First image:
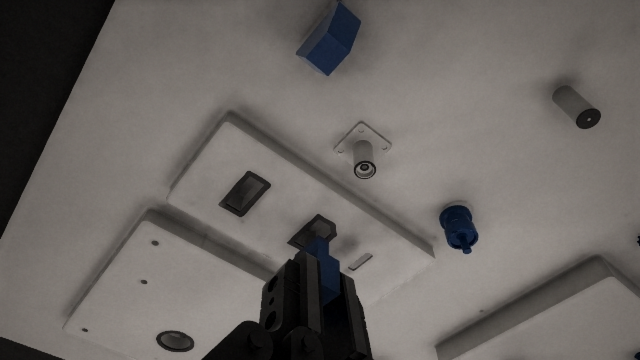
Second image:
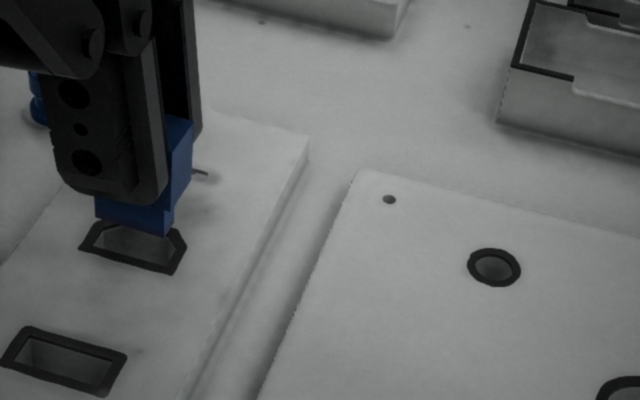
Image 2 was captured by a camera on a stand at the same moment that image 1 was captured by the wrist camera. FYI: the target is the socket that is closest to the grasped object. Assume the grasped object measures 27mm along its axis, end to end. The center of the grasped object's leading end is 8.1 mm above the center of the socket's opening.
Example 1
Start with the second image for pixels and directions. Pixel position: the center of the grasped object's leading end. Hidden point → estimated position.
[136, 217]

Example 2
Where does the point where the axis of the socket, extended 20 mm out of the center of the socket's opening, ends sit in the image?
[135, 176]

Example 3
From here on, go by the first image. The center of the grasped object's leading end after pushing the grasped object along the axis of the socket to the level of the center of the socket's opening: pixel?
[313, 236]

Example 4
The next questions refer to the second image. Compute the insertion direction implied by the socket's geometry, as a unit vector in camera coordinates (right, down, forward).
[-0.08, 0.74, 0.66]

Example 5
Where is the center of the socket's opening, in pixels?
[138, 242]

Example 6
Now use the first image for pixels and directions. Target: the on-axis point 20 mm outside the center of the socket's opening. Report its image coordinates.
[312, 270]

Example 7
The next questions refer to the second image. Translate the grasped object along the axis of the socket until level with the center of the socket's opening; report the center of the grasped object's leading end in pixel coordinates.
[137, 242]

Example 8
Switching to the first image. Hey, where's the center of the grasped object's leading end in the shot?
[313, 249]

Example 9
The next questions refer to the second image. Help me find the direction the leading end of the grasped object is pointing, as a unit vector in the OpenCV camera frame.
[-0.11, 0.75, 0.66]

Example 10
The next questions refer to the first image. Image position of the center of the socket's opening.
[314, 236]

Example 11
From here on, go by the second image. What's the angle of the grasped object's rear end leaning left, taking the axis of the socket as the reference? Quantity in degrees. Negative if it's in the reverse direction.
-2

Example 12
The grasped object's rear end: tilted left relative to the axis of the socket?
no
